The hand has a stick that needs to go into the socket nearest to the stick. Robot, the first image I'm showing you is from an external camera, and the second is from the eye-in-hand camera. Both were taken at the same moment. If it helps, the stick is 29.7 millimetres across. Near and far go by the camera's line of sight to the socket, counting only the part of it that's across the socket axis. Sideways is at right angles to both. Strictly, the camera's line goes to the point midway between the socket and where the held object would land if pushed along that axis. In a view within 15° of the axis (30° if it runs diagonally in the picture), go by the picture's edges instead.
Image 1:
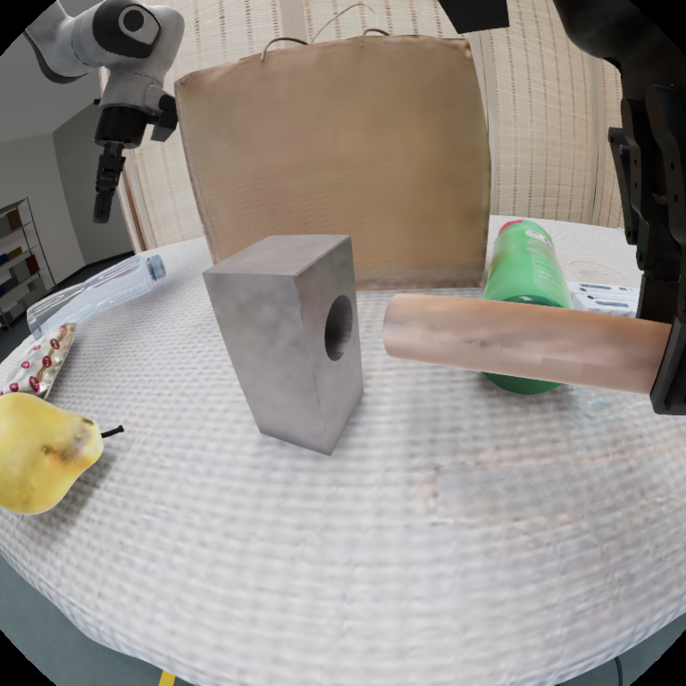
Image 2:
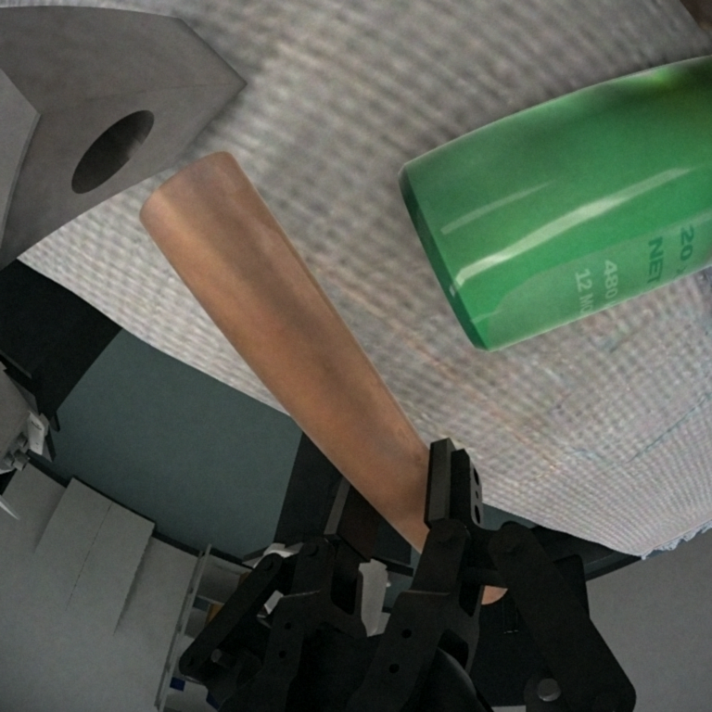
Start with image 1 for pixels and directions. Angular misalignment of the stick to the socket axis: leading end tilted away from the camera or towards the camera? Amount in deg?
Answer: 9° away
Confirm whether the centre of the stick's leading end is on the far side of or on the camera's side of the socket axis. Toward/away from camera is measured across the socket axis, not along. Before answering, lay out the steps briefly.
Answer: Image 1: leading end at (394, 325), socket at (339, 328)
Image 2: leading end at (182, 182), socket at (113, 152)
Let g be the gap along the axis, d the offset away from image 1's camera, and s the offset downward in image 1
s ≈ -4.6 mm
In image 1 it looks 24.3 mm out along the axis: 0.92 g + 0.39 d + 0.01 s = 24.3
In image 2 it looks -7.6 mm across the axis (down is positive): -1.0 d - 0.07 s = -7.6
Solving: g = 23.1 mm, d = 7.9 mm
Answer: far side
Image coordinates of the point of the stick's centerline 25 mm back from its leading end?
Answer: (448, 331)
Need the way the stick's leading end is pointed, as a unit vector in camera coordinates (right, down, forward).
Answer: [-0.85, -0.12, 0.51]
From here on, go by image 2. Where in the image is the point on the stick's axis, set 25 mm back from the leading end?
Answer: (234, 256)
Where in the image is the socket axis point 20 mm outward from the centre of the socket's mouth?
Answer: (156, 198)
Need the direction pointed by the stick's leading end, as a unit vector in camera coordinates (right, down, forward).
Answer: [-0.51, -0.75, -0.42]
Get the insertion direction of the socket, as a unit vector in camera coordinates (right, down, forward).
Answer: [-0.62, -0.64, -0.45]
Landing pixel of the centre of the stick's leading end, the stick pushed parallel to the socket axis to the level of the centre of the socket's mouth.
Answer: (129, 127)
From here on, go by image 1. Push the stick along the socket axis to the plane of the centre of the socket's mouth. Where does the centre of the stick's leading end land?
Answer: (347, 319)
